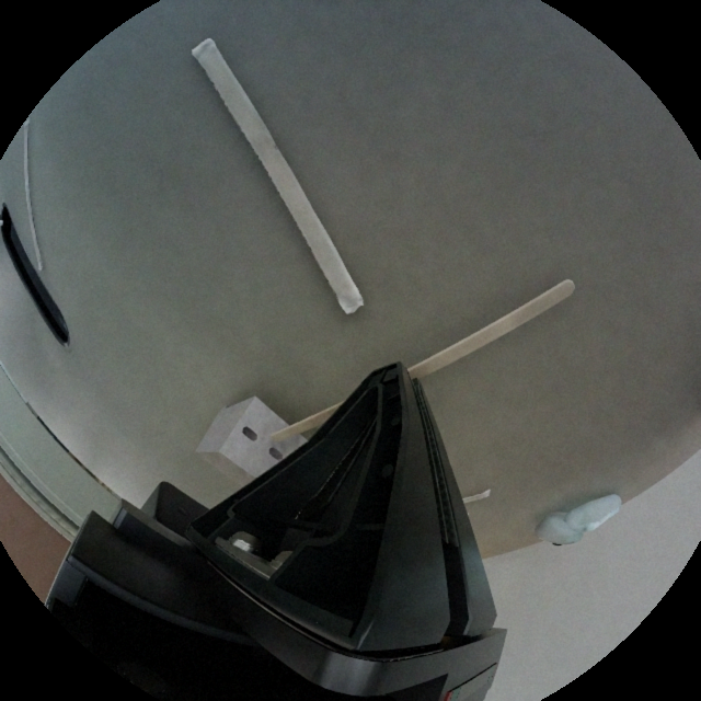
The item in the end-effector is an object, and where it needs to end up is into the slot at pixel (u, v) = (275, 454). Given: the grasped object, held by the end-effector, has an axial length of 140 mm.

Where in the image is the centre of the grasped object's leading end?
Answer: (272, 439)

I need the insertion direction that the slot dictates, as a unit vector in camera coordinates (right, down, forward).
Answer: [-0.71, 0.32, 0.63]

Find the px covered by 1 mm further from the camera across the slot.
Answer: 1.7

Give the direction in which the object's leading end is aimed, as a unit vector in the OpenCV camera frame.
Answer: [-0.77, 0.46, 0.45]

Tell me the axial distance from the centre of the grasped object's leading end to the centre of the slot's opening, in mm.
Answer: 4 mm

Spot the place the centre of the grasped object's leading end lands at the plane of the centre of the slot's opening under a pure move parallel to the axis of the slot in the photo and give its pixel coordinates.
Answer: (268, 439)

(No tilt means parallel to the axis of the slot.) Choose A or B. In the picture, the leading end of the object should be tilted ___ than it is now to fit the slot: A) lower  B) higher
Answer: B

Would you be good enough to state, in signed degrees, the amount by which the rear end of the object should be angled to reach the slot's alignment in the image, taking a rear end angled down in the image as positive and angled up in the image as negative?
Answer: +10°

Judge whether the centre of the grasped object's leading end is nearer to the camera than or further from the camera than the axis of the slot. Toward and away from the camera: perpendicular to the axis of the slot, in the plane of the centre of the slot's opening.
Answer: Nearer

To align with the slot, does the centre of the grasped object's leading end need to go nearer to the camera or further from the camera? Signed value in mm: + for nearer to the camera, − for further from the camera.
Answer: -3

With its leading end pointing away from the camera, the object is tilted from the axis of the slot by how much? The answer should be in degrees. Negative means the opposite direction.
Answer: -9

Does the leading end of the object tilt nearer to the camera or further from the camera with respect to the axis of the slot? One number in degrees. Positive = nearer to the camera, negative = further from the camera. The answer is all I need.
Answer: +9

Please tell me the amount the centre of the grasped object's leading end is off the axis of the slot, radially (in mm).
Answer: 8 mm
